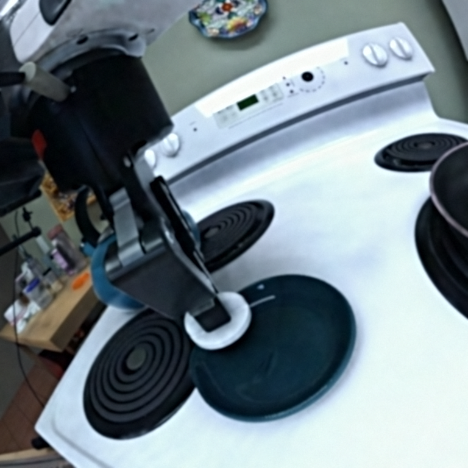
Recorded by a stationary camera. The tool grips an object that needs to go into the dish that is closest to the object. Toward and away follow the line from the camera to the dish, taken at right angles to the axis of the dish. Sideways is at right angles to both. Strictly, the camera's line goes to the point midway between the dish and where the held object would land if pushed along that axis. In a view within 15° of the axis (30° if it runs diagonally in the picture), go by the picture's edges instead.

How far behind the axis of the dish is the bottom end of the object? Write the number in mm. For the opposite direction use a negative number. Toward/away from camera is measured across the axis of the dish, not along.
28

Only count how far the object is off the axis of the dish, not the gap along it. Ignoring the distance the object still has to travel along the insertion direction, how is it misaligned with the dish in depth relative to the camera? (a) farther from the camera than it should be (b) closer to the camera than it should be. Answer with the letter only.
a

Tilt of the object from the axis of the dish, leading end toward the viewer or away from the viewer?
Away
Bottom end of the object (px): [220, 322]
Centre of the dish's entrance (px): [263, 334]
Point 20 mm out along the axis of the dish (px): [252, 317]
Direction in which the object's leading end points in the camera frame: [0.40, 0.82, 0.41]
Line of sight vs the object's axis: 49 deg
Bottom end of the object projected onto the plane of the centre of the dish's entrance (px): [226, 329]
